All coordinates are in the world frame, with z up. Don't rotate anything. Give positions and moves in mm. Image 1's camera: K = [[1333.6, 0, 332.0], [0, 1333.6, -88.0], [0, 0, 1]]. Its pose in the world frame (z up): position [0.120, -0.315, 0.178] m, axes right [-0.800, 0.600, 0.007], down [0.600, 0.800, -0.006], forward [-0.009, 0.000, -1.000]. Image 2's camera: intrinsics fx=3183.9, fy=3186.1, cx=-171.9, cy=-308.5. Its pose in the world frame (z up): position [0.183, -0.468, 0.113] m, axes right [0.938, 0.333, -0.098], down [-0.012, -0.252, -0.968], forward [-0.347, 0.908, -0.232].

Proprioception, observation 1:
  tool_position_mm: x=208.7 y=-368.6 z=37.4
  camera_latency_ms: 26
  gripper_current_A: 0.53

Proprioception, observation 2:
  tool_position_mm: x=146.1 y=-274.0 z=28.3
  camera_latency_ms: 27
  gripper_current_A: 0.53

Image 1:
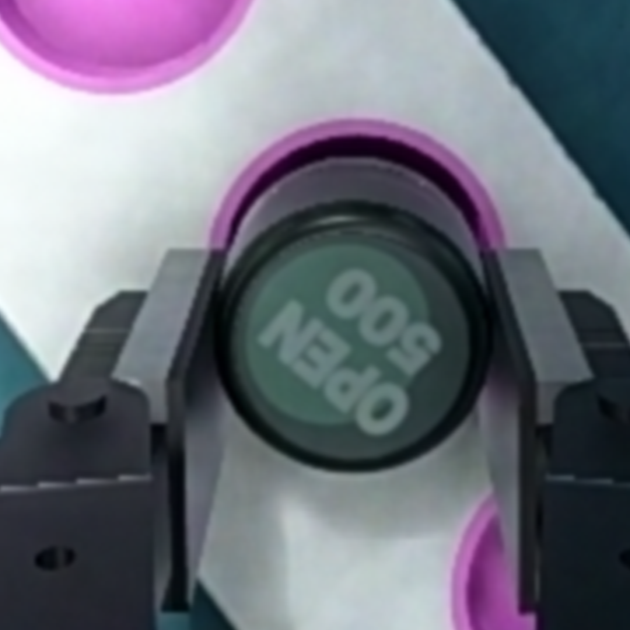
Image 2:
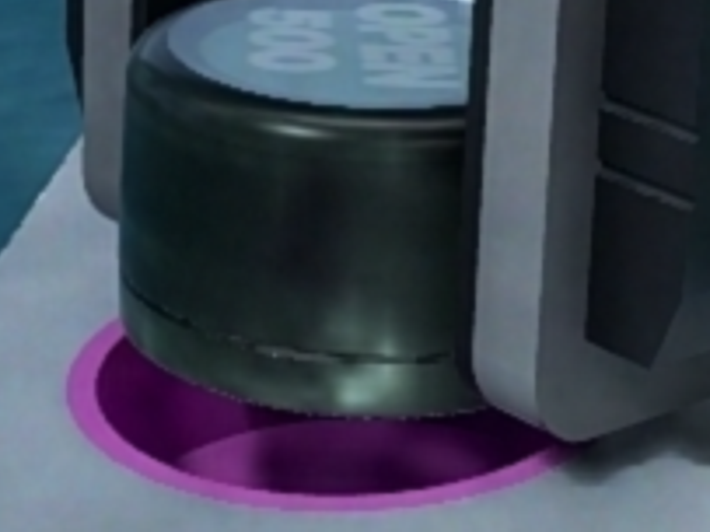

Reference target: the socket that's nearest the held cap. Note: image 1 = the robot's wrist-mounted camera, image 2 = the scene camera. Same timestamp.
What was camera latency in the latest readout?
27 ms
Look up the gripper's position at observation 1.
x=208.7 y=-368.6 z=37.4
